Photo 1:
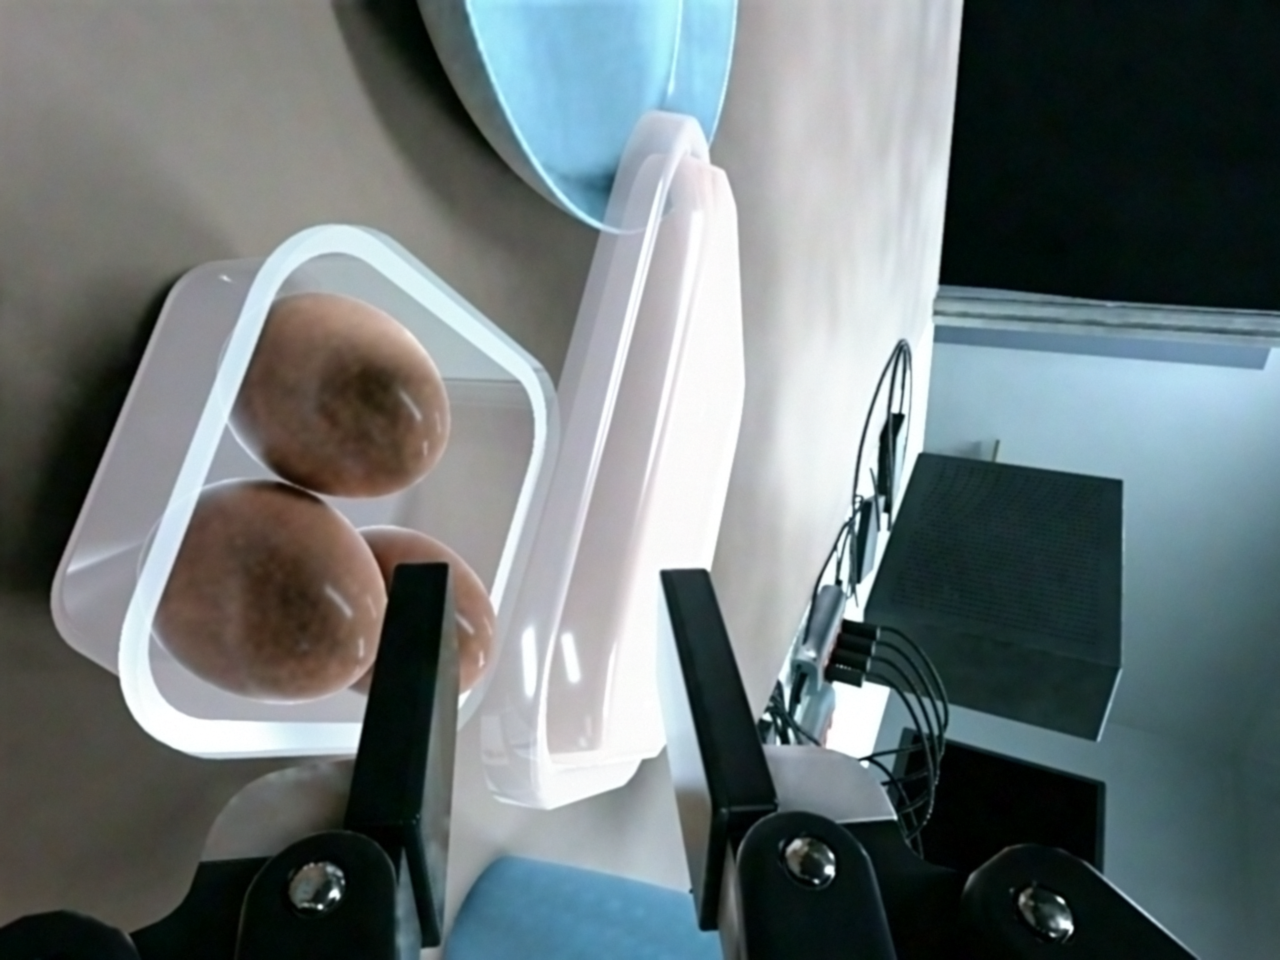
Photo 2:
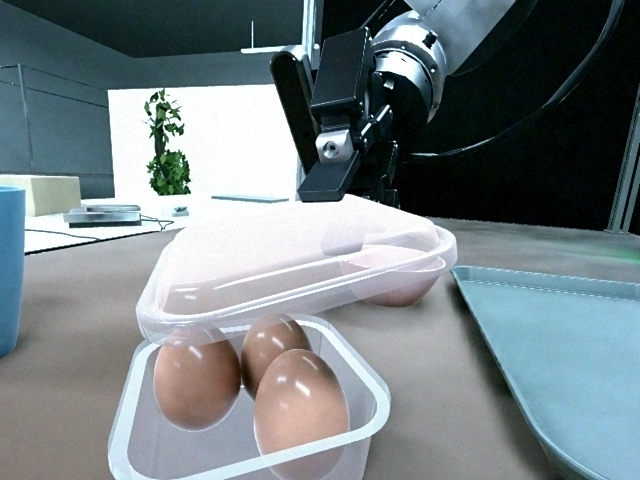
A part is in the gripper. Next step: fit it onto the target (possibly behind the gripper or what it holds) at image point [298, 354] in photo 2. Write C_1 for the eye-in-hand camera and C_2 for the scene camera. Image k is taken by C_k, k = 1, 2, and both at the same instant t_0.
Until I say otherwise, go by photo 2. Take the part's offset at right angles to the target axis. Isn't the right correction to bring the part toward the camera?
Yes
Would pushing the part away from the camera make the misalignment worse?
Yes
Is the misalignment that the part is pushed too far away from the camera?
Yes
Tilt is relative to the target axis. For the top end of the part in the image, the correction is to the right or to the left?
right
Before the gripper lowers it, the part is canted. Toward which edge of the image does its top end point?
Left
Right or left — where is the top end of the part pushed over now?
It is pushed over to the left.
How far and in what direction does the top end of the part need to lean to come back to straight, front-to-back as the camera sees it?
7° away from the camera
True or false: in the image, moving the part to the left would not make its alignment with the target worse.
False
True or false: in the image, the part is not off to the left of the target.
False
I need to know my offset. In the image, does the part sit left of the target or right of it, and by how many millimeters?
Left of it, 4.6 mm
